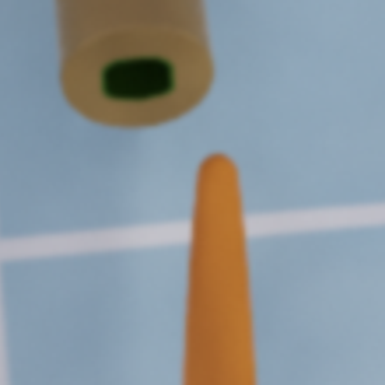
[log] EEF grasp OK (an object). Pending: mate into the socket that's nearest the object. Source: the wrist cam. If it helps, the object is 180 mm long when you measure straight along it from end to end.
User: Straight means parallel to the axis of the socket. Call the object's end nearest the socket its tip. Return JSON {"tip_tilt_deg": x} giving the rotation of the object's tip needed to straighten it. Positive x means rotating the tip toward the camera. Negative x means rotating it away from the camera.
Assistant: {"tip_tilt_deg": -3}
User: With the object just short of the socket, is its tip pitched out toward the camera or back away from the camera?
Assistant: Out toward the camera
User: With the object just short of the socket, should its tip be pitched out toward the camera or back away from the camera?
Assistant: Back away from the camera
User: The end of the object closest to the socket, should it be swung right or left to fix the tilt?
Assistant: It should be swung left.
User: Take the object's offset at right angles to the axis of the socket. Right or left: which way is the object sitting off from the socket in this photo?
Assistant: right
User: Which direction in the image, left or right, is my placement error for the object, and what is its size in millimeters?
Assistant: Right, 7.3 mm
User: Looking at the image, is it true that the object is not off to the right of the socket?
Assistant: No
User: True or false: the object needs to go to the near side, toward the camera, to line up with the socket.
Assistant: True
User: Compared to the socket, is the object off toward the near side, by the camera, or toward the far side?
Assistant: Toward the far side, 6.0 mm.
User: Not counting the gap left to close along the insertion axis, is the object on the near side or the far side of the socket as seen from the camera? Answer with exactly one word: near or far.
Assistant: far
